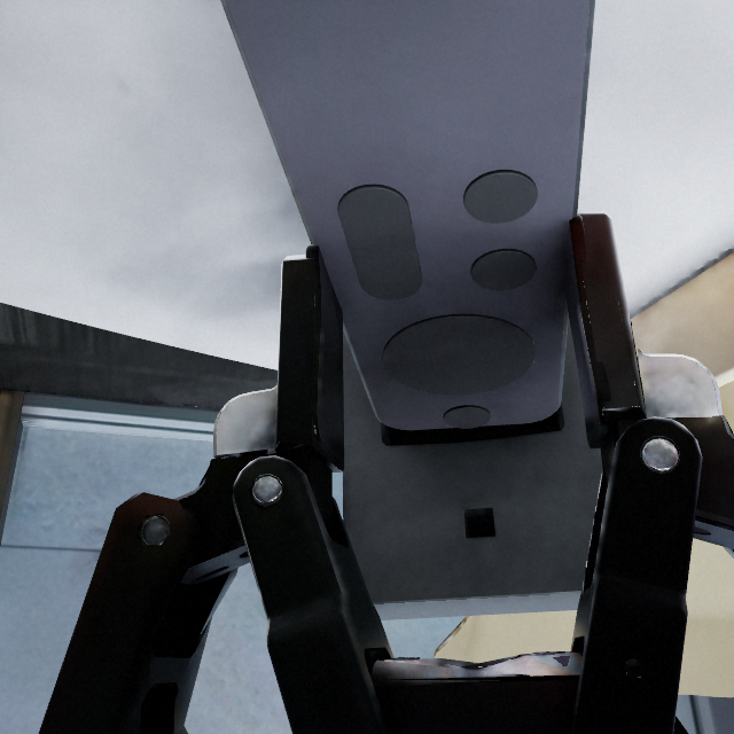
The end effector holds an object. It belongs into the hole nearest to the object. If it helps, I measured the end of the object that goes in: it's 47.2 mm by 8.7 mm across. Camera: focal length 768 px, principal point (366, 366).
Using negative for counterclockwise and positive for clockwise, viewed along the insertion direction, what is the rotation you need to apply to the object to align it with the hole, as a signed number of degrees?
-2°

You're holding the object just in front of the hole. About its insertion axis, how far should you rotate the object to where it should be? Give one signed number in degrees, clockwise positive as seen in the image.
-2°

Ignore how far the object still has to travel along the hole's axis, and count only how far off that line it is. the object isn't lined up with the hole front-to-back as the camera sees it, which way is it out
back, away from the camera

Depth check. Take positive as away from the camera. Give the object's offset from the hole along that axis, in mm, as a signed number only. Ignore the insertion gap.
+0.7

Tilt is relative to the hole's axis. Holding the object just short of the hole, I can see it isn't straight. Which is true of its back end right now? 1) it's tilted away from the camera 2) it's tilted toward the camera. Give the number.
1

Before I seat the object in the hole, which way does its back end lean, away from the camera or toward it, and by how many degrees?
Away from the camera, by 4 degrees.

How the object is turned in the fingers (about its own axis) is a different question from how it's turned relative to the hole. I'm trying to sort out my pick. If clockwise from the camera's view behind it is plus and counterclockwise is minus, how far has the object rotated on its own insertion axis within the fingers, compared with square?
2°

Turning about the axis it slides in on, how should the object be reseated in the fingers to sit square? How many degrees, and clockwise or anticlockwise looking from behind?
2 degrees anticlockwise
